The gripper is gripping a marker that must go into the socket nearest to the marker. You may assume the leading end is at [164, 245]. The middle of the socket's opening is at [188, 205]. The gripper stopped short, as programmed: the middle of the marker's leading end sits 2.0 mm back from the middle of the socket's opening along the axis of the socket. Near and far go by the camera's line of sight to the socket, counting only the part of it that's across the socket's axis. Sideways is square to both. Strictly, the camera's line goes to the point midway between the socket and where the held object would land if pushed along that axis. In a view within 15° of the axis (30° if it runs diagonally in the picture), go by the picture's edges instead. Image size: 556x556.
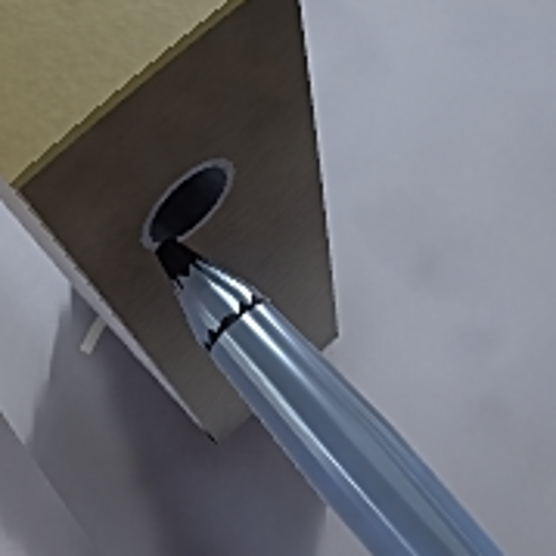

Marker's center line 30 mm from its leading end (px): [390, 500]
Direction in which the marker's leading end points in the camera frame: [-0.64, -0.74, 0.19]
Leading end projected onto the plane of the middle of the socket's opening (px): [150, 231]
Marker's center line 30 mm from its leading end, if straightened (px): [397, 492]

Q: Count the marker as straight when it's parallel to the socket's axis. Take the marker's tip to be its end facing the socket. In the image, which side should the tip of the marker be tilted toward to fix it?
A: Left

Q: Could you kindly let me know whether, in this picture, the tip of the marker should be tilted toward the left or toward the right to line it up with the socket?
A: The tip should be tilted toward the left.

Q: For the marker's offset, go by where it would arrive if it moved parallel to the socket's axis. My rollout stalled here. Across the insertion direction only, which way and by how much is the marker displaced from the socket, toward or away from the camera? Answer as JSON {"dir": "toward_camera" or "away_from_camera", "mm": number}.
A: {"dir": "toward_camera", "mm": 2}

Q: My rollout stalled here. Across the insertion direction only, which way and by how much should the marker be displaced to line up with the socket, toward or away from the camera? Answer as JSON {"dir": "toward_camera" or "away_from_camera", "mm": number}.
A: {"dir": "away_from_camera", "mm": 2}

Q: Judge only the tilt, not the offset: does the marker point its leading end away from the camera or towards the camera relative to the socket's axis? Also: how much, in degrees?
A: Towards, 4.1°
